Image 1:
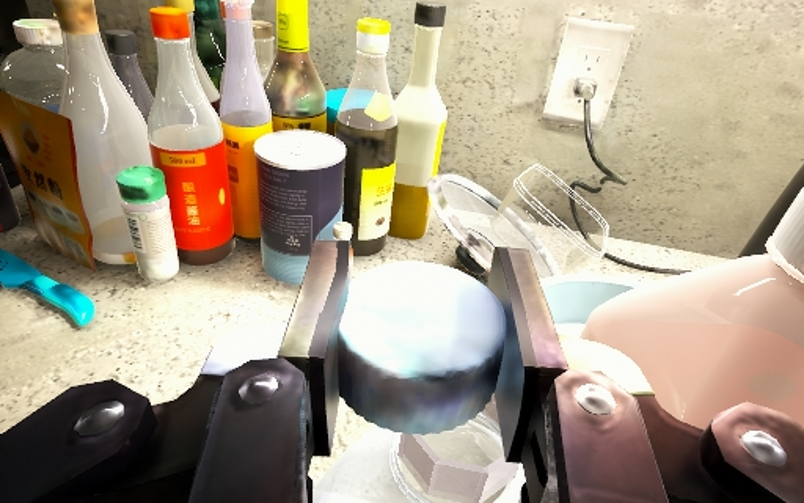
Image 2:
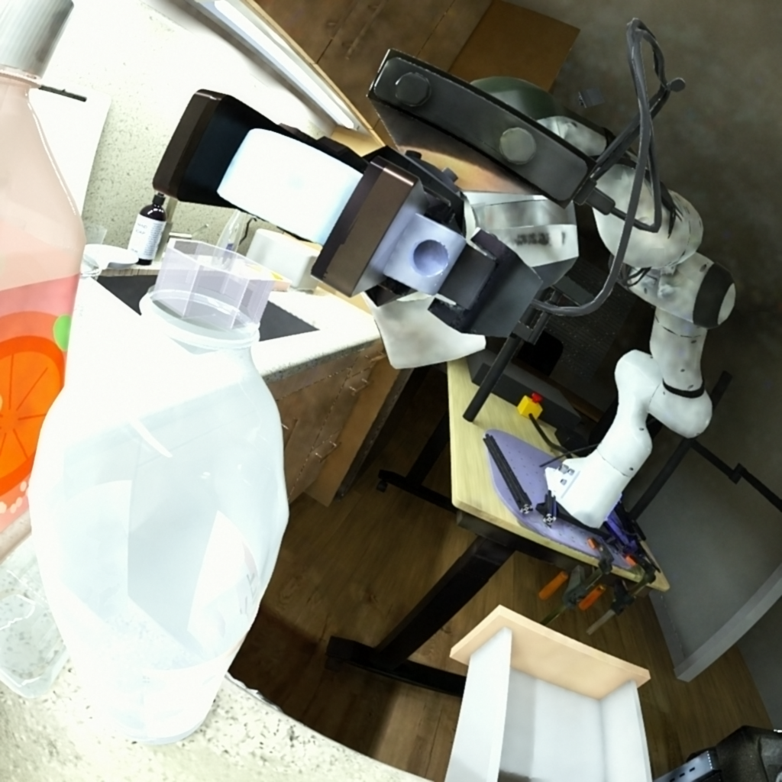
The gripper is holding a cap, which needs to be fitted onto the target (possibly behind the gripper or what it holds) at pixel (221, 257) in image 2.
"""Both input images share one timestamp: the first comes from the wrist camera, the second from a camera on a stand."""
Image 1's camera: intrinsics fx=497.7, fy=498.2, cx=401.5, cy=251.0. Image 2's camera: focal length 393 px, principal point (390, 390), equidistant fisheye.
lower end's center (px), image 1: (414, 365)
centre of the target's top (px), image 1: (465, 415)
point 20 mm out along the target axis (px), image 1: (483, 347)
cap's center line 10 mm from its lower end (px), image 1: (417, 327)
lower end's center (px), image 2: (288, 223)
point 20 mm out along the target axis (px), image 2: (256, 173)
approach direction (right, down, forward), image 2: [-0.44, 0.84, 0.32]
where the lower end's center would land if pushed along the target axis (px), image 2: (264, 279)
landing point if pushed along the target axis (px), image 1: (407, 407)

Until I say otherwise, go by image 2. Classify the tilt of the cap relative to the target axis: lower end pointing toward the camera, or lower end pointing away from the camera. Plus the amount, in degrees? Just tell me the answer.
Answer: away, 1°

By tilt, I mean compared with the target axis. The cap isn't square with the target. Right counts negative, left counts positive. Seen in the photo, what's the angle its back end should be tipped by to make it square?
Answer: 3°

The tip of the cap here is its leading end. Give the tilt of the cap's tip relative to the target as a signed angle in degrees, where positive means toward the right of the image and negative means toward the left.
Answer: -3°

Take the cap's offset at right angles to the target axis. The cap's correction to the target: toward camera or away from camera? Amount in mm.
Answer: Away from camera, 6.1 mm.

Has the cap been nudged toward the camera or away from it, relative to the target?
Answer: Toward it

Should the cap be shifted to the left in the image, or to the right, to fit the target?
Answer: It should be shifted to the left.

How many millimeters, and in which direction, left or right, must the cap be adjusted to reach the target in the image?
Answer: 10.7 mm, left
